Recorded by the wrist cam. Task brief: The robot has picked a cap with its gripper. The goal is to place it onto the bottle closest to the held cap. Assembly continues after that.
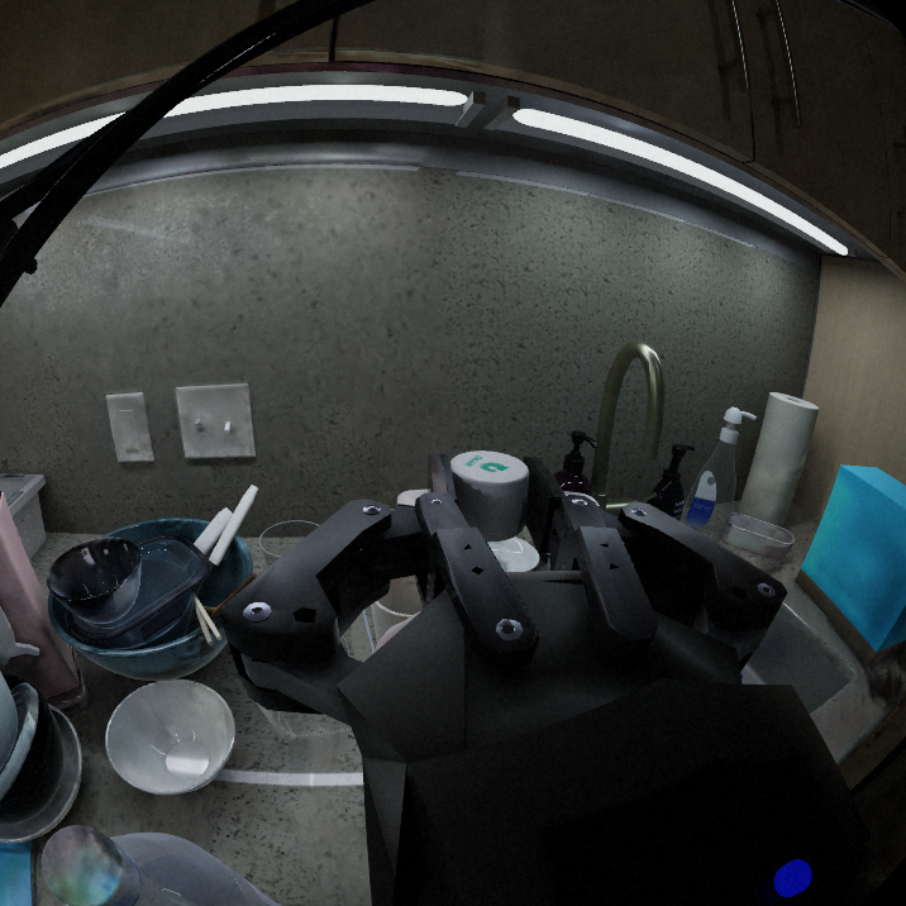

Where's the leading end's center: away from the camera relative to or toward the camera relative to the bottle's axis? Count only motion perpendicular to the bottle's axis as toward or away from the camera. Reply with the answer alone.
Away
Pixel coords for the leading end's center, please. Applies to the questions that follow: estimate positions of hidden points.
(483,519)
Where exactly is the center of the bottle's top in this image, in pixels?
(478,569)
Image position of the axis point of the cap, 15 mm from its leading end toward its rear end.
(487,485)
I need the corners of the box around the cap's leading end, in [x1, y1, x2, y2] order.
[441, 499, 524, 542]
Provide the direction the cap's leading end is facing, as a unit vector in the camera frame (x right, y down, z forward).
[-0.04, 0.92, 0.38]
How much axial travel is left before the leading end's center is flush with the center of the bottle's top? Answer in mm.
15.6 mm
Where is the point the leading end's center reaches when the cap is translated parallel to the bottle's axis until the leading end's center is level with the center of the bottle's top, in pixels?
(479,552)
